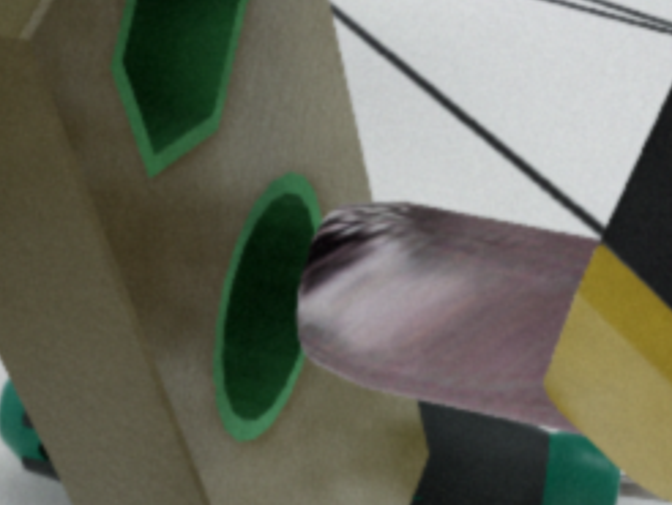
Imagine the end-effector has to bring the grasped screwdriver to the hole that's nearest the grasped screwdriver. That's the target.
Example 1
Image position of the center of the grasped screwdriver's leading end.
(313, 279)
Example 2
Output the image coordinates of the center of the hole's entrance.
(271, 307)
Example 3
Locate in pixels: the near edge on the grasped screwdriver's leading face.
(289, 274)
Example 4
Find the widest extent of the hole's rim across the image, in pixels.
231 px
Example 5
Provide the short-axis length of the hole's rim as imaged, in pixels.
82 px
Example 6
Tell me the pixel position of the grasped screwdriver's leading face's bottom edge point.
(297, 355)
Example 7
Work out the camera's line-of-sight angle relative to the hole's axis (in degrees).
69°
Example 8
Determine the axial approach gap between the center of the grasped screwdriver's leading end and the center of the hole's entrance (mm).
5.2 mm
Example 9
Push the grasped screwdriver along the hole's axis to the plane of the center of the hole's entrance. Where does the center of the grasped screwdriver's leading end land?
(265, 270)
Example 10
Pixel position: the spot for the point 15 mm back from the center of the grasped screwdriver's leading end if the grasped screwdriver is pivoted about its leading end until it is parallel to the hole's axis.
(453, 307)
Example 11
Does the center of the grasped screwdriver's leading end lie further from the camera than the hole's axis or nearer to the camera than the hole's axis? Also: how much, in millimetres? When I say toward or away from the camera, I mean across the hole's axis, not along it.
nearer, 3.7 mm
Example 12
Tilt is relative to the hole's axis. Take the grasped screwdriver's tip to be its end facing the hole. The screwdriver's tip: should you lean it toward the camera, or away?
away
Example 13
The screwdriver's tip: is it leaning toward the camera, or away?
toward
